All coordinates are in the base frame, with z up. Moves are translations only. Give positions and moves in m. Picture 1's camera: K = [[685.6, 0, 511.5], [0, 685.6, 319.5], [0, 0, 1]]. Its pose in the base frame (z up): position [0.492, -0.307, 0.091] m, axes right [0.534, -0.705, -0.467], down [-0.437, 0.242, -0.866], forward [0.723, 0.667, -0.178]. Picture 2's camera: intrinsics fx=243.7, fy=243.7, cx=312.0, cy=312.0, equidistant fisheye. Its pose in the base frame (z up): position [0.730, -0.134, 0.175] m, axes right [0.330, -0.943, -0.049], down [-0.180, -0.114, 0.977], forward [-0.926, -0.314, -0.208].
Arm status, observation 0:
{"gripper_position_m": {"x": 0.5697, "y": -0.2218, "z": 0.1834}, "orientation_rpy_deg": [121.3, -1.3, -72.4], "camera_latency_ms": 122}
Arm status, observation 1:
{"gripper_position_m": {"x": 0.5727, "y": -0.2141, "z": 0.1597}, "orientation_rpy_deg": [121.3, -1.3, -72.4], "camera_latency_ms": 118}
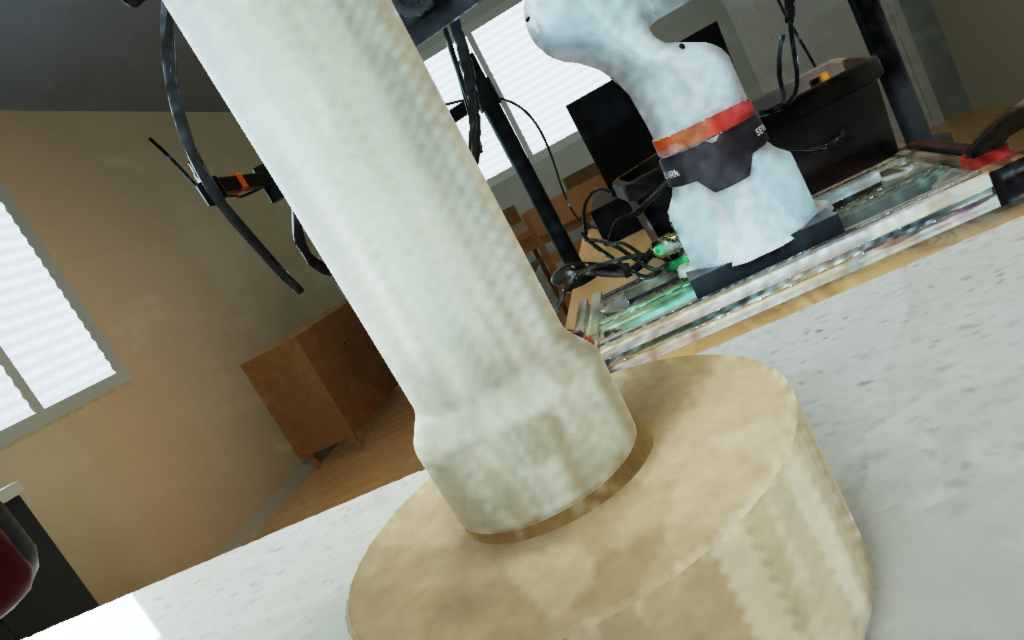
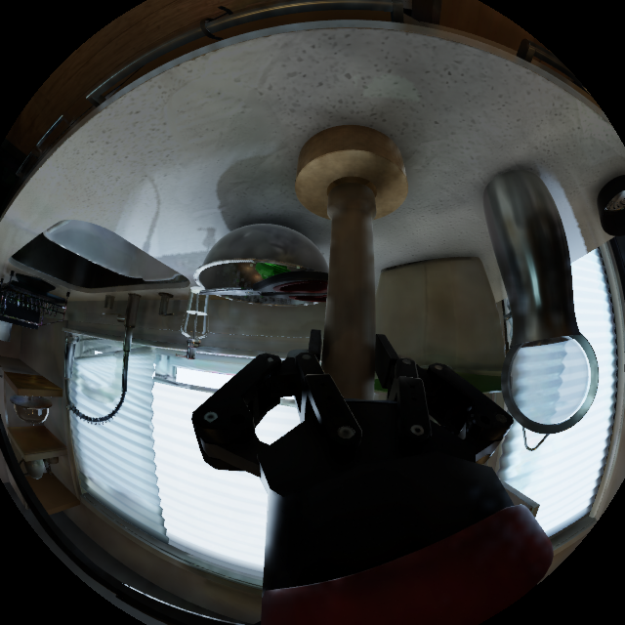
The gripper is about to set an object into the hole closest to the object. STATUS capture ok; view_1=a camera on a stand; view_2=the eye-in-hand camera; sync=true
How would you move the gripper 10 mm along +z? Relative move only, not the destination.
{"x": 0.0000, "y": 0.0000, "z": 0.0100}
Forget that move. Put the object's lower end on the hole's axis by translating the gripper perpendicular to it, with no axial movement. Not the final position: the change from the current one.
{"x": 0.0027, "y": 0.0010, "z": 0.0000}
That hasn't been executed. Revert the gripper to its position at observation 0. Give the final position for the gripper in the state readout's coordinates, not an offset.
{"x": 0.5697, "y": -0.2218, "z": 0.1834}
